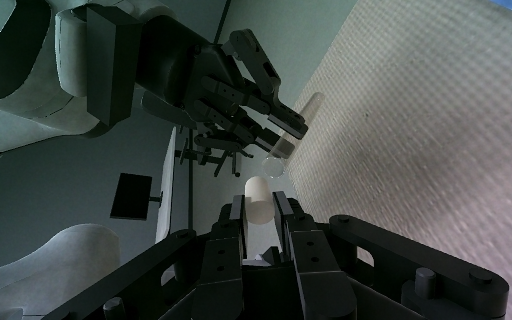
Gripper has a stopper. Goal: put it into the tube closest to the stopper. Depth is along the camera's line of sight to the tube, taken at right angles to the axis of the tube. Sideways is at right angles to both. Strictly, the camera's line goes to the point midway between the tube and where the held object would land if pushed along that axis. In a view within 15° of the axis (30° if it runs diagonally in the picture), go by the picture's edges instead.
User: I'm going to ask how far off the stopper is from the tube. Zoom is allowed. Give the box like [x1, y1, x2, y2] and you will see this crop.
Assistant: [190, 120, 300, 230]
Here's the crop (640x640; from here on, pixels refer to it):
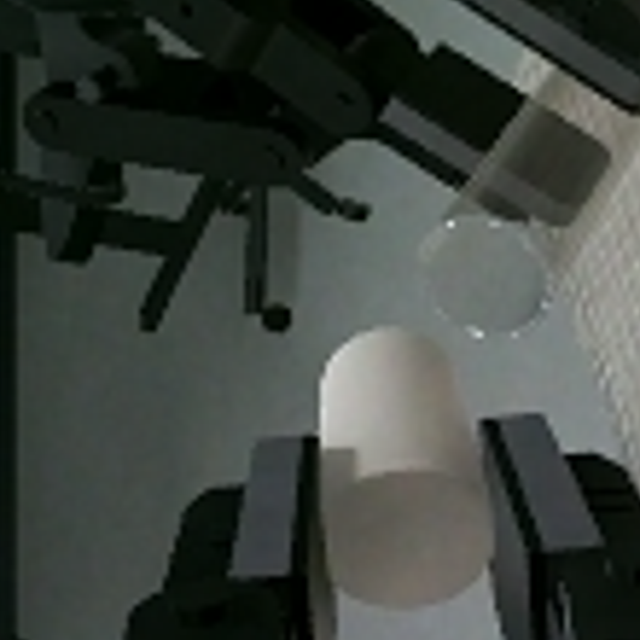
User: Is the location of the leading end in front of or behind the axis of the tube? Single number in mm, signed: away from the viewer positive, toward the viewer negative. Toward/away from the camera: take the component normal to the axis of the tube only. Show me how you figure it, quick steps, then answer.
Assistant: Leading end at (389, 381), tube at (483, 281)
Gap along the axis ≈ 33.5 mm
Pushed straight in, it lands at (481, 245)
Its miss has a component of 28.7 px toward the viewer
Scale that way ≈ 5.76 px/mm
Offset = 28.7 / 5.76 = 5.0 mm
=> -5.0
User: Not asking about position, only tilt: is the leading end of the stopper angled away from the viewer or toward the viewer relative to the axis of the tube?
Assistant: away
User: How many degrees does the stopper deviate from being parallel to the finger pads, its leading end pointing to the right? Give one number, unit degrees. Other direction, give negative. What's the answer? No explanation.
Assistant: 0
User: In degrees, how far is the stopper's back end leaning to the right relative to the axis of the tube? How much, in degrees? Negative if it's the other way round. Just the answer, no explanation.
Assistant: +21
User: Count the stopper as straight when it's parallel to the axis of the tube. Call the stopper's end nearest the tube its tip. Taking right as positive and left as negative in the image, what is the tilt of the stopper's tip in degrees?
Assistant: -21°
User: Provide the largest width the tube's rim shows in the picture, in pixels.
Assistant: 126 px
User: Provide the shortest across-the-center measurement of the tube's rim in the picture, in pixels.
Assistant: 100 px
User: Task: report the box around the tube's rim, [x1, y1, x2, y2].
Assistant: [424, 226, 543, 334]
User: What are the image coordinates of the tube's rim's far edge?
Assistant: (455, 321)
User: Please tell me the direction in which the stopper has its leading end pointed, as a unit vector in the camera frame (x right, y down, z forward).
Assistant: [-0.06, -0.47, 0.88]
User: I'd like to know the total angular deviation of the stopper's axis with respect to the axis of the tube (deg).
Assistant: 26°
